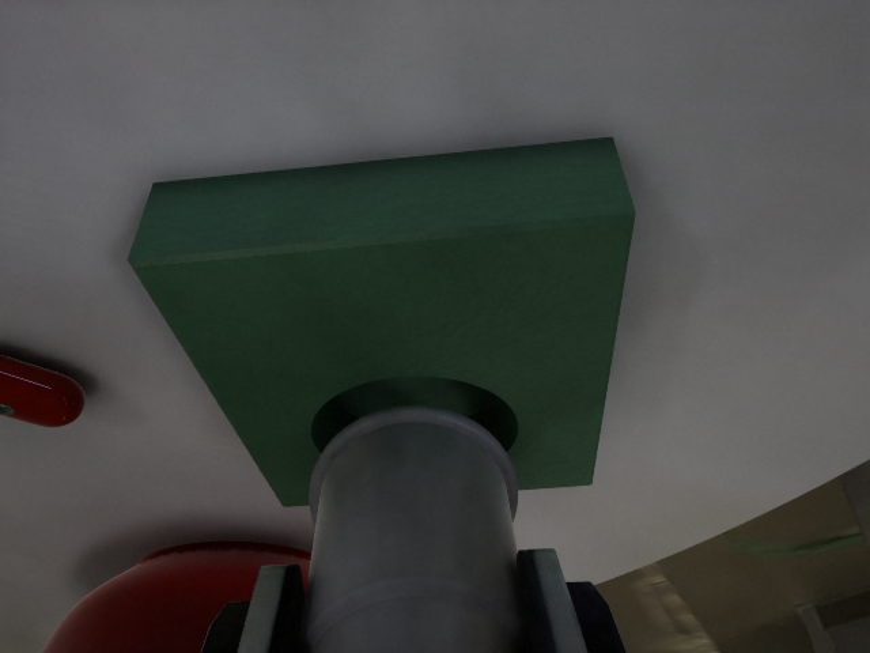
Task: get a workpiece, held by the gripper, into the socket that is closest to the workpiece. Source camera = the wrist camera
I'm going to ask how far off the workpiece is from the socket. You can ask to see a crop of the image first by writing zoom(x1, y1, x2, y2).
zoom(170, 193, 630, 653)
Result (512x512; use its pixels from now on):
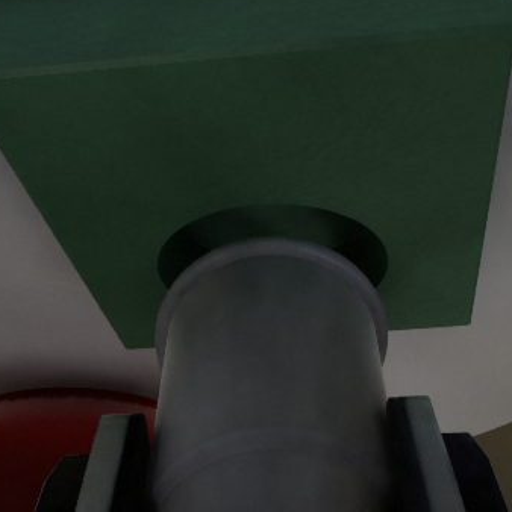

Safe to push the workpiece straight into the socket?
Not yet. Tilt the workpiece's tail end 30° away from the viewer, pivoting on its leading end. Then push it straight in.

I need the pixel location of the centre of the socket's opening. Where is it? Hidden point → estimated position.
(273, 269)

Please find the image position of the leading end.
(272, 334)

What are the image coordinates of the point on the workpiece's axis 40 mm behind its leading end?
(273, 481)

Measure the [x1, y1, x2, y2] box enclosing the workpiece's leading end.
[158, 232, 385, 425]

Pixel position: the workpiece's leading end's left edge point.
(157, 336)

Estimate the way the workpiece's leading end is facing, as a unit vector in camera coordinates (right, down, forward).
[-0.03, -0.36, 0.93]

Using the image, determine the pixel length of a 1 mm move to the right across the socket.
4.6

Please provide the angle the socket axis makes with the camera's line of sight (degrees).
60°

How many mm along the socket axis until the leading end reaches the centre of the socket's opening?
15.3 mm

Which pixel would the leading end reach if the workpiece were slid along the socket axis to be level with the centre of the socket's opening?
(271, 268)

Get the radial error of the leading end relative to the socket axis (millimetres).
0.7 mm

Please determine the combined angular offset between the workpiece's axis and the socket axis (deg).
30°
